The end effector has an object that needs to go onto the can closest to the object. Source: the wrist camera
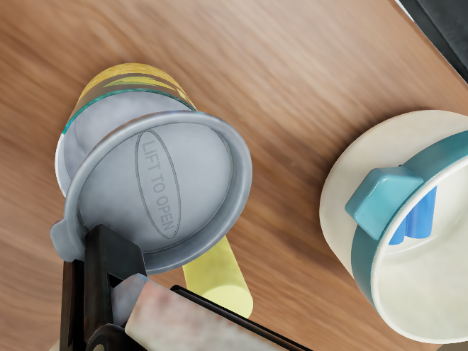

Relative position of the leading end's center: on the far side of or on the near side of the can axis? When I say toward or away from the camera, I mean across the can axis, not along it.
far side
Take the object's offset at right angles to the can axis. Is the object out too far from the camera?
Yes
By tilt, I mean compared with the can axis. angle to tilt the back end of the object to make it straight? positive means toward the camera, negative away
+6°
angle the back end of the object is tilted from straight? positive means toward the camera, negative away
-6°
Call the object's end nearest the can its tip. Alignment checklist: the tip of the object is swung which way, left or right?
left
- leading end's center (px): [159, 186]
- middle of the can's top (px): [137, 165]
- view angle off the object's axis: 40°
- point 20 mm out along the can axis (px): [139, 193]
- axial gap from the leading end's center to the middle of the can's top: 16.4 mm
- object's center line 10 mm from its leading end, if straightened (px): [162, 203]
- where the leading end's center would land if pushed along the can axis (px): [155, 165]
